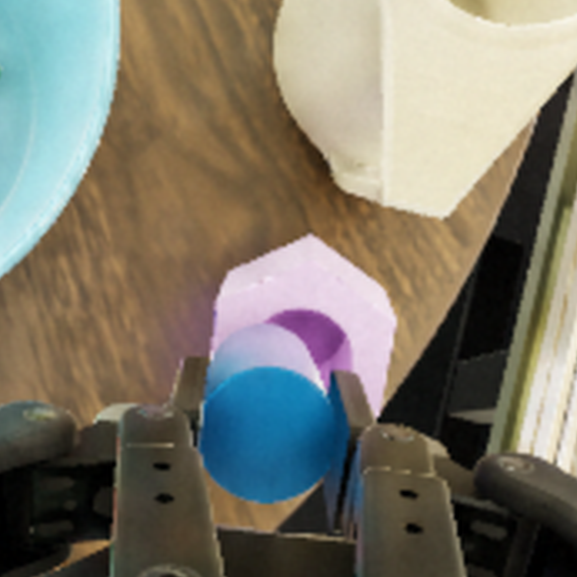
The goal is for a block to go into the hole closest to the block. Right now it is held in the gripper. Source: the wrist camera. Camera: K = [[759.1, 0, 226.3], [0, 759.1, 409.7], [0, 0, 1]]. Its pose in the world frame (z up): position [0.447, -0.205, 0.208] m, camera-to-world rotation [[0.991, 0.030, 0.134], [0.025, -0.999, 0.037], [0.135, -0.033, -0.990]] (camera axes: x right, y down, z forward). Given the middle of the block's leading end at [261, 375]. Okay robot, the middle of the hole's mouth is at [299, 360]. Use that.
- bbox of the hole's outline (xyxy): [246, 308, 352, 409]
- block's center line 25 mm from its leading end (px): [263, 396]
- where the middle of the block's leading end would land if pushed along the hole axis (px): [262, 371]
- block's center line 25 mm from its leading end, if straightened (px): [255, 408]
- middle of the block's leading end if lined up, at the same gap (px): [299, 363]

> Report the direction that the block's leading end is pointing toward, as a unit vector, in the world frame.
[0.15, 0.29, -0.94]

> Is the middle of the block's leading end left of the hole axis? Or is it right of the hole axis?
left

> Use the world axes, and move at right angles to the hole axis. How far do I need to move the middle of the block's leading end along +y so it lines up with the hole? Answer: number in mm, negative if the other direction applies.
3.1

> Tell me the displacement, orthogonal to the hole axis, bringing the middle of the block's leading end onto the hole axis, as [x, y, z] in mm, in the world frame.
[9.8, 3.1, 3.8]

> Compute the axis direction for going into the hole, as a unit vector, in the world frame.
[0.21, 0.41, -0.89]

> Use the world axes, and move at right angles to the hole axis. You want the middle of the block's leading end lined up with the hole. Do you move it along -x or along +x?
+x

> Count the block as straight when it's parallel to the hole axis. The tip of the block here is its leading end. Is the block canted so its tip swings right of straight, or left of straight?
Left

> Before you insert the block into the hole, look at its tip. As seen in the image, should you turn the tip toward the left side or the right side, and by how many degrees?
The right side, 4 degrees

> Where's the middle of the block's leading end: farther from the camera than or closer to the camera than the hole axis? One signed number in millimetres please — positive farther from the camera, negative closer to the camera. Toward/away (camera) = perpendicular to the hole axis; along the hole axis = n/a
4.3

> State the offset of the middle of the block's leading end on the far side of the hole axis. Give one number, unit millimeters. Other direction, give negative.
4.3

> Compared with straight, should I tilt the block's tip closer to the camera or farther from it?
Closer to the camera.
